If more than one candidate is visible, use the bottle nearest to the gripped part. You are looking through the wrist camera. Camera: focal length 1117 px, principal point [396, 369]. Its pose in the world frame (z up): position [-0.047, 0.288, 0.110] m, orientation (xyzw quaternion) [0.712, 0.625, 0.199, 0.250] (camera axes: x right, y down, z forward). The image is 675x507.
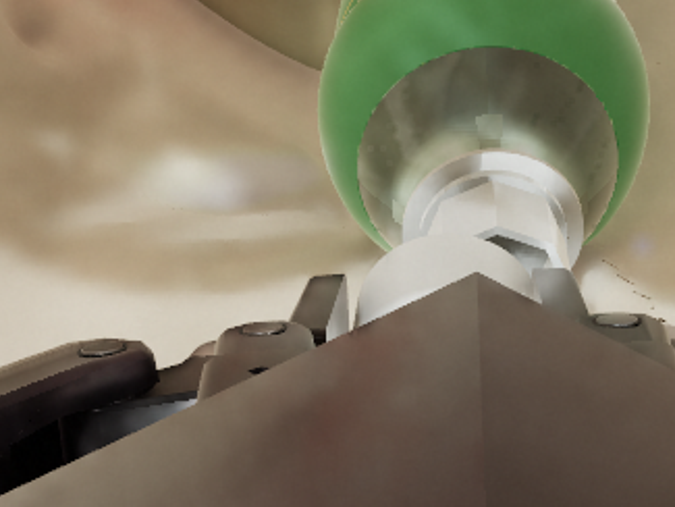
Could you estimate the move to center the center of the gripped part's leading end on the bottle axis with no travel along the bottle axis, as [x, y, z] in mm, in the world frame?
[-1.2, 8.2, 0.0]
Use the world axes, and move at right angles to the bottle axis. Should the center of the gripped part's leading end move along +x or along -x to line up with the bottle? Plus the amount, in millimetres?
1 mm -x
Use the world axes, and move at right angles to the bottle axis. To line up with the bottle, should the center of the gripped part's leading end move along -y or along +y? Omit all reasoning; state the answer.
+y
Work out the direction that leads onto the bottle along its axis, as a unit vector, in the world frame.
[0.00, 0.00, -1.00]
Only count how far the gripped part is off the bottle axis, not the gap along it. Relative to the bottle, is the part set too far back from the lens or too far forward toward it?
Too far back from the lens, 2 mm.
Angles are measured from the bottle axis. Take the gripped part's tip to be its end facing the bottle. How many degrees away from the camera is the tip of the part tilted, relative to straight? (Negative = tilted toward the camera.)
4°
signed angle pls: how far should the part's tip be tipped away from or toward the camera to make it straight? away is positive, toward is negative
-4°
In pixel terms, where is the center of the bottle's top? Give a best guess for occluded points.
[497, 292]
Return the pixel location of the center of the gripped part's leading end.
[448, 317]
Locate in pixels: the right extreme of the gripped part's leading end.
[541, 313]
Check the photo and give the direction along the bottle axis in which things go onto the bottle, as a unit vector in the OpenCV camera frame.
[0.03, -0.60, 0.80]
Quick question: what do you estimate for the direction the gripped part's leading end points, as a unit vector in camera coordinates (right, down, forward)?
[0.05, -0.55, 0.84]
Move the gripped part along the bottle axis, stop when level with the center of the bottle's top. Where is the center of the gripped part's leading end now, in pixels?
[448, 304]
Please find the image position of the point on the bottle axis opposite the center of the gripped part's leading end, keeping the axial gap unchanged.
[498, 305]
